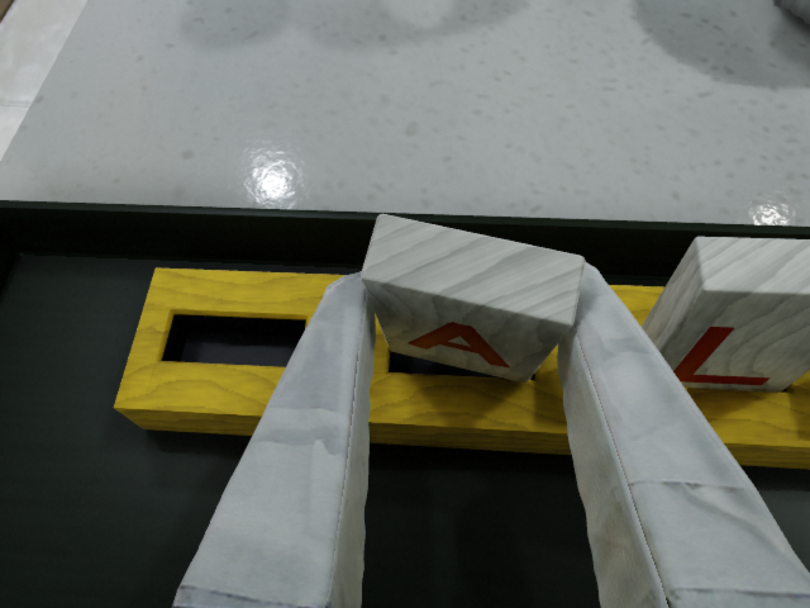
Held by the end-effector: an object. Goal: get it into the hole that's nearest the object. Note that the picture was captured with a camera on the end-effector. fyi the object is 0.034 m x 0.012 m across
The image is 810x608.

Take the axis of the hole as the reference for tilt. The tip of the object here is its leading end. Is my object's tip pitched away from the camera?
Yes.

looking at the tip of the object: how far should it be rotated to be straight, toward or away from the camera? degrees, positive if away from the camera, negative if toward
-12°
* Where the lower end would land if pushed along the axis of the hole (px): (462, 350)
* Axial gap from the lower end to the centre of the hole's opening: 4.1 mm
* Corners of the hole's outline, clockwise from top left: (391, 319), (536, 326), (537, 380), (386, 372)

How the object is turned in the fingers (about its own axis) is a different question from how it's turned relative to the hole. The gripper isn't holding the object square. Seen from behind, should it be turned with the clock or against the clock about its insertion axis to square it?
It should be turned against the clock.

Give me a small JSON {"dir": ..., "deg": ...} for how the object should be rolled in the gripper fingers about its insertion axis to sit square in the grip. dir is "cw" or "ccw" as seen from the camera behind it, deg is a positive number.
{"dir": "ccw", "deg": 14}
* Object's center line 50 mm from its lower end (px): (470, 279)

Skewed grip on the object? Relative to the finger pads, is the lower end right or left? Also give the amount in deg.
0 degrees
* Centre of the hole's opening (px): (462, 349)

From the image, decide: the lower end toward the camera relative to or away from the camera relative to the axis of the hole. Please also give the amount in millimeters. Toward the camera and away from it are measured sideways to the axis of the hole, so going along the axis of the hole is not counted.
Toward, 0.4 mm

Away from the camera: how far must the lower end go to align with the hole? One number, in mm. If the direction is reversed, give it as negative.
0.4

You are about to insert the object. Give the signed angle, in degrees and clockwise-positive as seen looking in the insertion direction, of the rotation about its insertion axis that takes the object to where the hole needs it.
-10°

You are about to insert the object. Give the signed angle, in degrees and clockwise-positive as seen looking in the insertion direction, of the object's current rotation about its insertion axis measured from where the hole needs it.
+10°
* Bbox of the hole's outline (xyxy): [386, 319, 537, 380]
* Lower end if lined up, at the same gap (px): (462, 342)
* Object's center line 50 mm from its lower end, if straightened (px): (468, 222)
